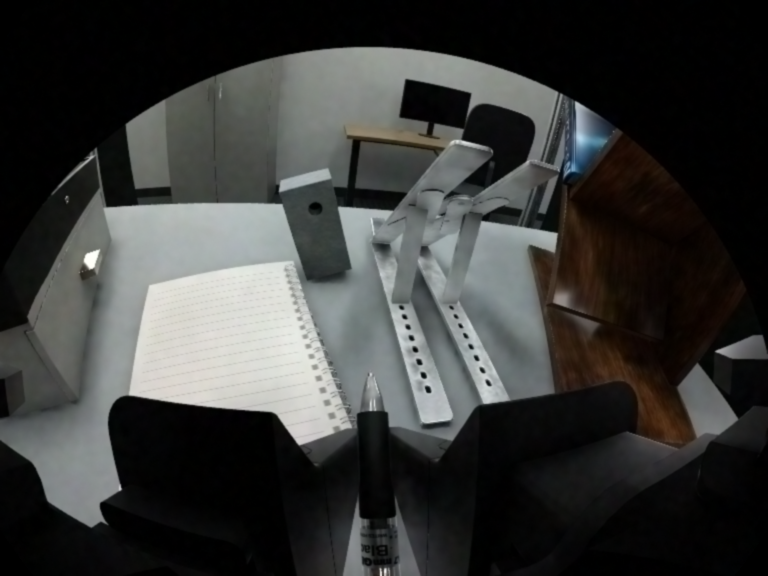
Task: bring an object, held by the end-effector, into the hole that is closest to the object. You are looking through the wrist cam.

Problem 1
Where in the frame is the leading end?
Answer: [370, 370]
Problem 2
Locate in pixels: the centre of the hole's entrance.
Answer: [315, 208]
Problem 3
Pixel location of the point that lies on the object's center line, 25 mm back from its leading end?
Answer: [373, 436]
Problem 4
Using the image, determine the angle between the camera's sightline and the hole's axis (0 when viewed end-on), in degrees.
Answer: 22
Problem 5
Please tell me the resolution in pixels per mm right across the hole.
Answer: 1.3
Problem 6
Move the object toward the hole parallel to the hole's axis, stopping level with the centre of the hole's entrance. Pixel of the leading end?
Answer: [327, 205]
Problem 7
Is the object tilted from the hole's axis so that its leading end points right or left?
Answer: right
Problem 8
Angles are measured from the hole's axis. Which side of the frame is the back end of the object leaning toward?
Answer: Left
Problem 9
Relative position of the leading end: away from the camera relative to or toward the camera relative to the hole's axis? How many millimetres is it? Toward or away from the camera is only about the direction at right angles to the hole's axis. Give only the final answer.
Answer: 1 mm toward
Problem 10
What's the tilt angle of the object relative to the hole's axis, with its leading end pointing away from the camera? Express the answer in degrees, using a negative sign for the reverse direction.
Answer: -17
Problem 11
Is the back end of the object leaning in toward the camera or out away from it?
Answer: away
